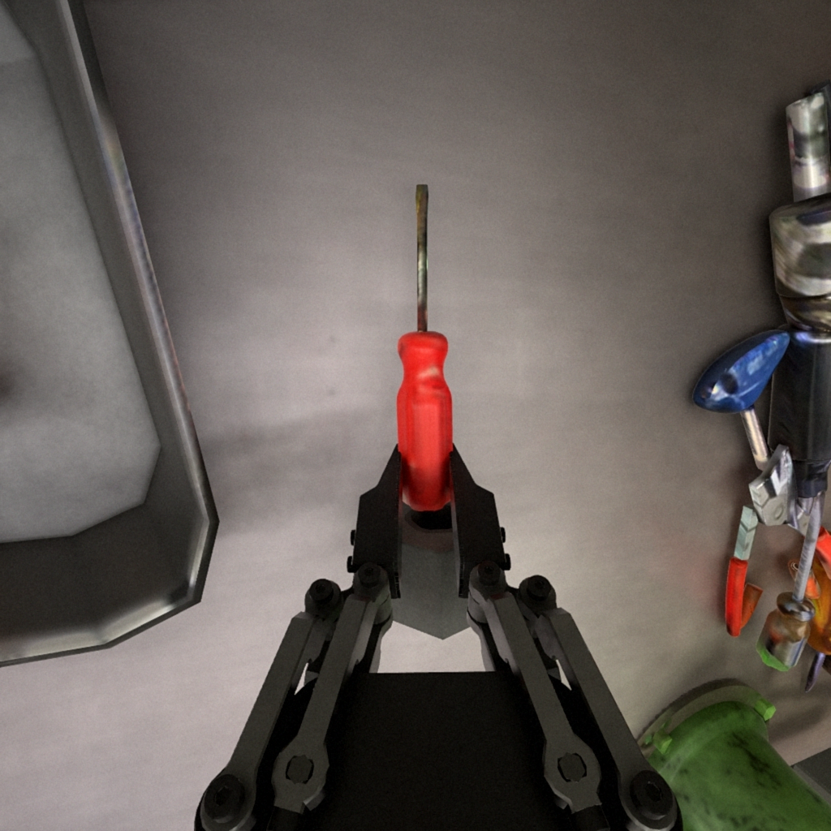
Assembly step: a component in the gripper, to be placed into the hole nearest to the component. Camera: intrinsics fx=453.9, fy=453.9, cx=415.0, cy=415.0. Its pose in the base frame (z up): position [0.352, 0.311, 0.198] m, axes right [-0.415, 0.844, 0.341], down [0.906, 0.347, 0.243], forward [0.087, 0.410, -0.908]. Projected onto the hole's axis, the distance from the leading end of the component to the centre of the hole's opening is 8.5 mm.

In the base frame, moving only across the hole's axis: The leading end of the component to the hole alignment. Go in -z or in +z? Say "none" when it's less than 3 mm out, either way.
-z
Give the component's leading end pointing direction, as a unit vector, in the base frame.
[0.88, 0.47, 0.00]
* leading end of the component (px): [426, 504]
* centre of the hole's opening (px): [437, 516]
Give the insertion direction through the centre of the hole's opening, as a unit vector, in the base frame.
[0.88, 0.47, 0.00]
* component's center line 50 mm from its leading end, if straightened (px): [423, 381]
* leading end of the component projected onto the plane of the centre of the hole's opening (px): [427, 523]
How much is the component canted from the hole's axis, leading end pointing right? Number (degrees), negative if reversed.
0
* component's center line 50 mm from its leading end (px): [423, 381]
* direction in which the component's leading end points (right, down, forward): [0.03, 0.96, 0.27]
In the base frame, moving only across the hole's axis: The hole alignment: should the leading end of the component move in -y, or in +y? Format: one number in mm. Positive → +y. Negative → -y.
5.2
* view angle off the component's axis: 63°
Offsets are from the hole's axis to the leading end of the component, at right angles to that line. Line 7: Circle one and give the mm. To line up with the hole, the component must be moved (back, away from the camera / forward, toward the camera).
Back, away from the camera, 5.7 mm
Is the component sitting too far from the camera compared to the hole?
No
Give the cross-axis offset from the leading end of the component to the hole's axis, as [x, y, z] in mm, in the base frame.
[-2.8, 5.2, -3.8]
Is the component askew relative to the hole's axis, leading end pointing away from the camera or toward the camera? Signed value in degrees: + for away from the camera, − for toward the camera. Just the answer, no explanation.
0
